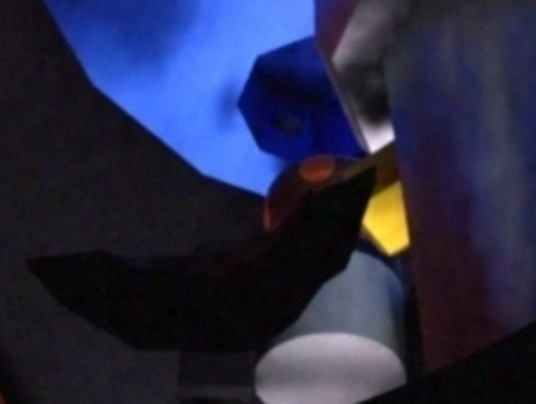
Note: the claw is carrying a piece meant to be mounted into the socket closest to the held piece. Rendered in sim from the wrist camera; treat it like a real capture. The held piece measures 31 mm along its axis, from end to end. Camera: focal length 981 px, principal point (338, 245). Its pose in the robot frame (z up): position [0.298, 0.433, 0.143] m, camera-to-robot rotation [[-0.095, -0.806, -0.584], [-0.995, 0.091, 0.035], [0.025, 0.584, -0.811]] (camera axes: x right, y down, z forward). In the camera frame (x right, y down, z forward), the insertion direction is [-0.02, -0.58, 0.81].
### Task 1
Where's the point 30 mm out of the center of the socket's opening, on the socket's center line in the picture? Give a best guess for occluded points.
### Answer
(312, 231)

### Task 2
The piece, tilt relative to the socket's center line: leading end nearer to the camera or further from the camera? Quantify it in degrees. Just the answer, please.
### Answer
10 deg nearer

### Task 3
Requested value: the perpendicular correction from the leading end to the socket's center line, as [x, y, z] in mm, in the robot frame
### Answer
[11.7, 1.4, 0.0]

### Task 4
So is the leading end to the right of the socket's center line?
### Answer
Yes

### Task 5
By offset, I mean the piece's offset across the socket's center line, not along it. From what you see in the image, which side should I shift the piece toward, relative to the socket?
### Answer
The left

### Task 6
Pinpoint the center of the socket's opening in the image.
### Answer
(311, 104)

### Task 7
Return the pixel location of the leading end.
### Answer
(331, 198)

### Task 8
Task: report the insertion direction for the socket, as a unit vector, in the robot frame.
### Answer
[0.00, 0.00, -1.00]

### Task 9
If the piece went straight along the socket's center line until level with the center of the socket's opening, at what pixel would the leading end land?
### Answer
(330, 177)

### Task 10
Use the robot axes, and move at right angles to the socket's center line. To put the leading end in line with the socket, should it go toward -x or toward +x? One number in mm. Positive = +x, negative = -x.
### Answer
+11.7

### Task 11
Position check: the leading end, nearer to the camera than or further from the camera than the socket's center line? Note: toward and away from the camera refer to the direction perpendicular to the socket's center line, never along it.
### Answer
Further

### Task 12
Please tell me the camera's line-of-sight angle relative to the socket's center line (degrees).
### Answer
28

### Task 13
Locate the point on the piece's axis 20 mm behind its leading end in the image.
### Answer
(330, 309)

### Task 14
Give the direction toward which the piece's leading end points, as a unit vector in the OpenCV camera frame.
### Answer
[0.00, -0.72, 0.69]

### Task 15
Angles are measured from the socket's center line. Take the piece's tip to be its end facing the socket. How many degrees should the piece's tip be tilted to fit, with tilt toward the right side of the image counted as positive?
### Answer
-2°
